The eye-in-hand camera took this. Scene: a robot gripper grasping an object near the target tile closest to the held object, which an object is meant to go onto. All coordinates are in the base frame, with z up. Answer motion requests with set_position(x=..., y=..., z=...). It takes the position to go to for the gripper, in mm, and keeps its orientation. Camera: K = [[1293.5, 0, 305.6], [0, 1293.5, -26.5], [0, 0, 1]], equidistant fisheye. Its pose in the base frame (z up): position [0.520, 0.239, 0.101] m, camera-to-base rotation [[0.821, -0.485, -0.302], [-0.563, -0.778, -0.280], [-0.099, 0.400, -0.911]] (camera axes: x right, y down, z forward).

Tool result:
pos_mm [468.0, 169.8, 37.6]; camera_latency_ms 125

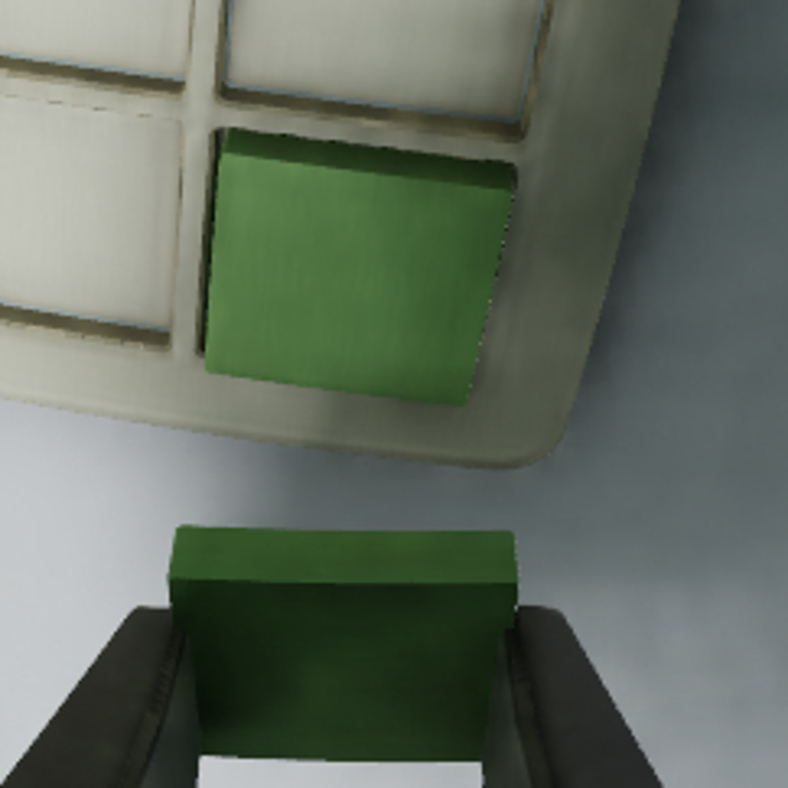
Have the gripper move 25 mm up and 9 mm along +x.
set_position(x=477.0, y=169.8, z=62.6)

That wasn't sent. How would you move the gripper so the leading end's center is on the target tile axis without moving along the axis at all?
set_position(x=474.8, y=182.8, z=37.6)

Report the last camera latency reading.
125 ms
